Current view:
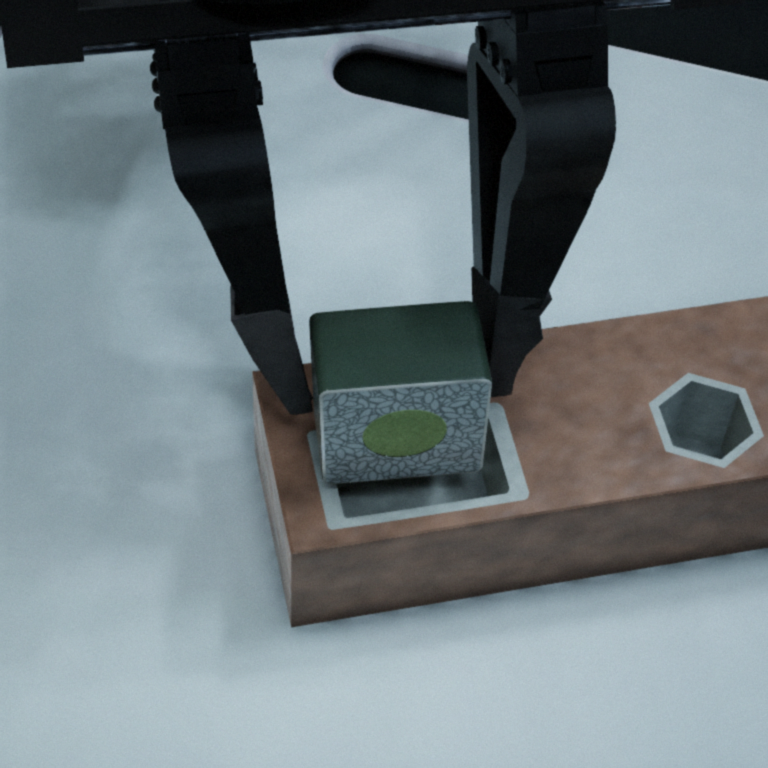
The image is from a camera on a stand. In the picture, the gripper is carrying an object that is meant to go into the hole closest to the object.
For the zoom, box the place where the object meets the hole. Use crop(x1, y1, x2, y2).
crop(210, 270, 600, 660)
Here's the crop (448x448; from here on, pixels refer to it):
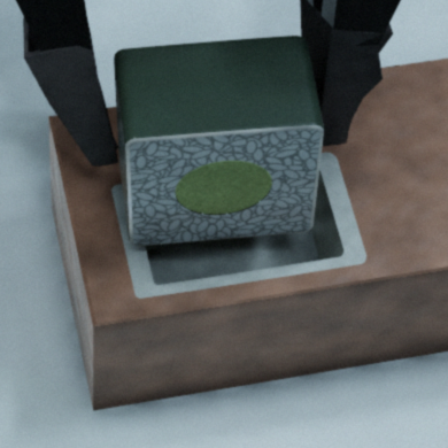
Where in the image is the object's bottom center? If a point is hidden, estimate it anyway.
(215, 199)
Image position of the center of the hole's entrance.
(238, 223)
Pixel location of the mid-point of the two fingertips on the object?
(210, 149)
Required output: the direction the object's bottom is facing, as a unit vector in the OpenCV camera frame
[-0.03, 0.59, 0.80]
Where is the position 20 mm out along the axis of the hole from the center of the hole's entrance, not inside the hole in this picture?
(243, 165)
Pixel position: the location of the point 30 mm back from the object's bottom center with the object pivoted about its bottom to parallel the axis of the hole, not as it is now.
(222, 109)
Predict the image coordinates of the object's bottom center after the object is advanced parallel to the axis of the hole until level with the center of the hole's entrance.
(214, 204)
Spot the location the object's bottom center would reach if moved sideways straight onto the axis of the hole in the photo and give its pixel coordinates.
(238, 218)
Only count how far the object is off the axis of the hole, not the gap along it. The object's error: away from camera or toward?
Away from the camera.
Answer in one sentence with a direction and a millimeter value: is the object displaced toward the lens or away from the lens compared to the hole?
It is displaced 4.2 mm away from the lens.
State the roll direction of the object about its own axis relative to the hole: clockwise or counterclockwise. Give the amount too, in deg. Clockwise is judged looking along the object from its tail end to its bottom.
Clockwise, 5°
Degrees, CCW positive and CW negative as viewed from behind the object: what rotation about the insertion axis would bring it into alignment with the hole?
5°
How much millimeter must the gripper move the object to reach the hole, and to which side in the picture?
5.0 mm to the right
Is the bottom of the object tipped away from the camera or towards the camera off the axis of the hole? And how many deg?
0°
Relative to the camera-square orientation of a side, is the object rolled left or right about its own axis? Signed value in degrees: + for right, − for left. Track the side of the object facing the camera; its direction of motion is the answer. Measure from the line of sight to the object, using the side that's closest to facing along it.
10
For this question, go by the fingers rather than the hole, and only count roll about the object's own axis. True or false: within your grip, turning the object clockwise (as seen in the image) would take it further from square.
True
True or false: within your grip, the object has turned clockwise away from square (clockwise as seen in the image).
True
